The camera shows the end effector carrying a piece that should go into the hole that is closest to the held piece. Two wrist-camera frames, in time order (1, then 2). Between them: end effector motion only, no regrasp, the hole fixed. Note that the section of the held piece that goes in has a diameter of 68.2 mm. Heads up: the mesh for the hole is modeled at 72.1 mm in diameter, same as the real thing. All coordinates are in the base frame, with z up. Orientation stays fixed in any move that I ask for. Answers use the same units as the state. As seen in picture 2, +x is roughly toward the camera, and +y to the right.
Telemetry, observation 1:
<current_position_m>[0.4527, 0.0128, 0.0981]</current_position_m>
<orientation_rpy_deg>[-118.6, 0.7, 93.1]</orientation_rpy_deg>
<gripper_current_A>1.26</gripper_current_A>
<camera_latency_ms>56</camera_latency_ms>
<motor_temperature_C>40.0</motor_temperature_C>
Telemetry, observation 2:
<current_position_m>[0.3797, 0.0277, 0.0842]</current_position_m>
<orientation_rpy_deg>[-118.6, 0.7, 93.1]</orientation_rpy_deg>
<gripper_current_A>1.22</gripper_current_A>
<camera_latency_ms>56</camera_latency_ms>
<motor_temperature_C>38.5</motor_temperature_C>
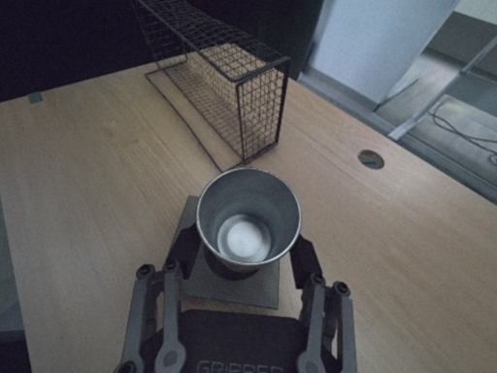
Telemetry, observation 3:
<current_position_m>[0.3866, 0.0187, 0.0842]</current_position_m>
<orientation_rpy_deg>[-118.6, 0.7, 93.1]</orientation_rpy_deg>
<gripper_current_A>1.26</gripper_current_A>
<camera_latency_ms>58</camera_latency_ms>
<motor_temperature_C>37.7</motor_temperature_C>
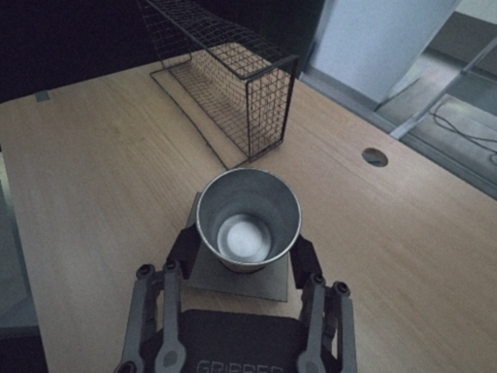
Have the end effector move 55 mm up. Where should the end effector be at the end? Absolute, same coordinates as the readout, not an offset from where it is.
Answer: [0.3866, 0.0187, 0.1392]
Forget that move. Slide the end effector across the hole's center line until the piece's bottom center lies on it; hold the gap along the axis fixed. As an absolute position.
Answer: [0.3861, 0.0190, 0.0842]
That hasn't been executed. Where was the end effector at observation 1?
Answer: [0.4527, 0.0128, 0.0981]
